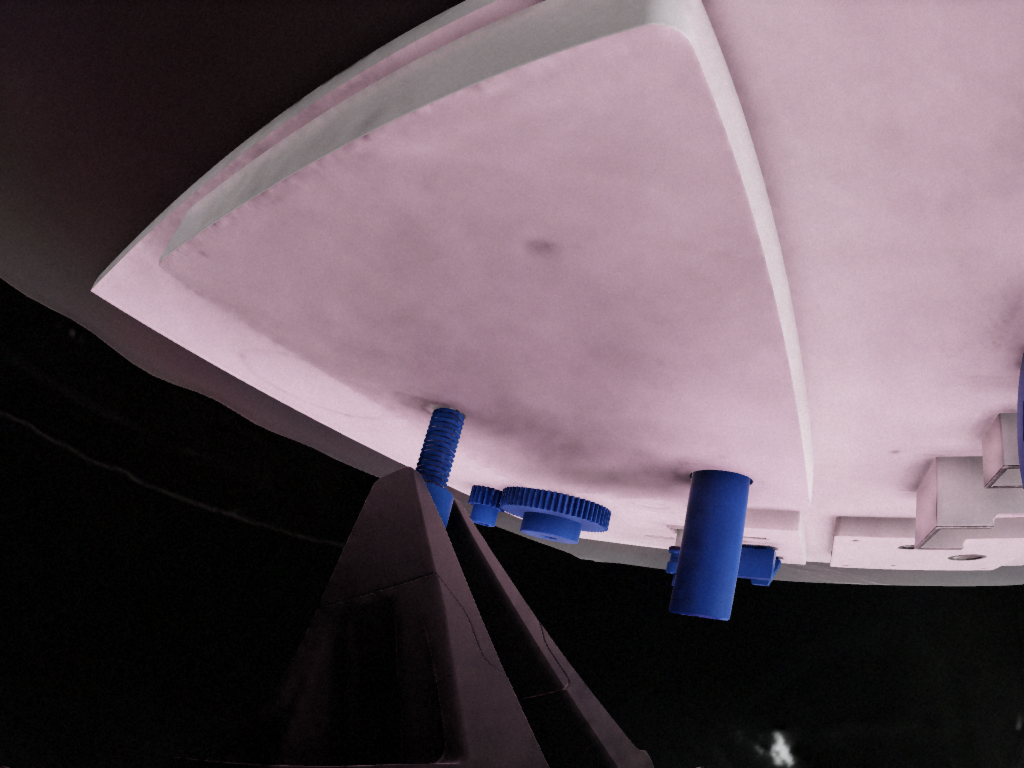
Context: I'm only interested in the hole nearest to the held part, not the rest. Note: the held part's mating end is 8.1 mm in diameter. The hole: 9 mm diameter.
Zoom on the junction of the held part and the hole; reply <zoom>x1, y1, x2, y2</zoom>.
<zoom>380, 370, 520, 510</zoom>
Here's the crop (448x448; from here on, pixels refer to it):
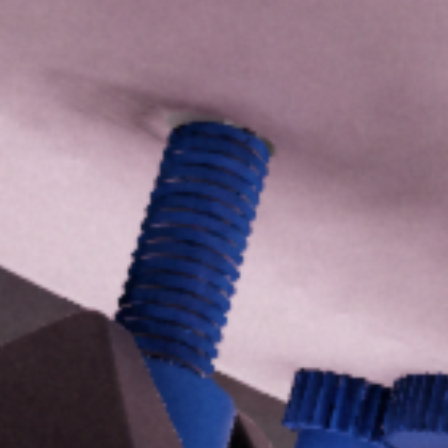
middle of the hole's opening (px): (219, 137)
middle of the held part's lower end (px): (220, 147)
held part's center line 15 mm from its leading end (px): (169, 322)
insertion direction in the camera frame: [0.24, -0.90, 0.36]
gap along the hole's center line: 2 mm
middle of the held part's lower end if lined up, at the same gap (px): (214, 154)

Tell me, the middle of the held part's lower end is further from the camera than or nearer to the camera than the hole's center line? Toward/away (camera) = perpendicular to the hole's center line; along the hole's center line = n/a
nearer

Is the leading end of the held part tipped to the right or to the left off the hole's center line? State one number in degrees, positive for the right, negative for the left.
0

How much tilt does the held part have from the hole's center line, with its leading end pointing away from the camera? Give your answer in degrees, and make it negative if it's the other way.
+11

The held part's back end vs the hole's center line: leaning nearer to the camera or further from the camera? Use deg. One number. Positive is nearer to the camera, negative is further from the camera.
+11
